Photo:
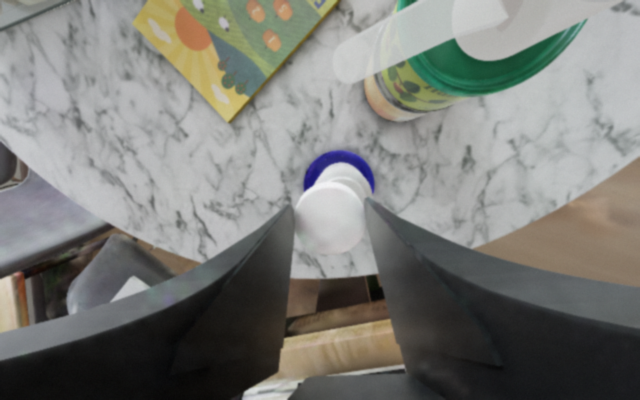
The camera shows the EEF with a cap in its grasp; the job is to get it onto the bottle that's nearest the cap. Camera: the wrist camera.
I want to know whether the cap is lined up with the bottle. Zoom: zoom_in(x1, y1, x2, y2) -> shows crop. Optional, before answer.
zoom_in(250, 140, 370, 260)
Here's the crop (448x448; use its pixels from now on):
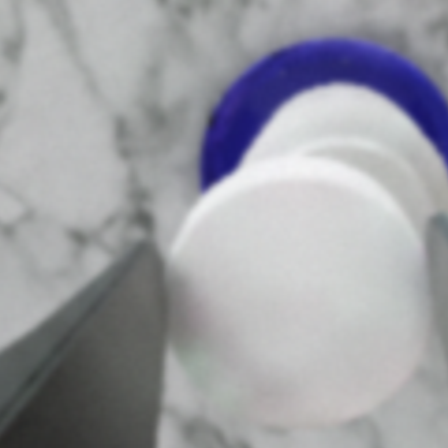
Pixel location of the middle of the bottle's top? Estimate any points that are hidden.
[341, 243]
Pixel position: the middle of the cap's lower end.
[297, 278]
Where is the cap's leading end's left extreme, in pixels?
[171, 275]
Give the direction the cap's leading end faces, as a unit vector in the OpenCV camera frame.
[0.02, -0.31, 0.95]
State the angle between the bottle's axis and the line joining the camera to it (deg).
16°
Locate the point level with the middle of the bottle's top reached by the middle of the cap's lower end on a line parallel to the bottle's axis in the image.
[301, 253]
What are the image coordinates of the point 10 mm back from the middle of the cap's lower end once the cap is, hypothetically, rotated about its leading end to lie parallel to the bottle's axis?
[295, 296]
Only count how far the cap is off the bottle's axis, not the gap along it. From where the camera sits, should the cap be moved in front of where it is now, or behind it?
in front
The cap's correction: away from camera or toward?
Toward the camera.
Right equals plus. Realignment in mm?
8.3 mm
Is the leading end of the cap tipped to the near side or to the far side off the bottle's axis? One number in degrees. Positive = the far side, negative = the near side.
-4
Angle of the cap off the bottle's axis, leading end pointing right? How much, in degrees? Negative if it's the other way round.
-4
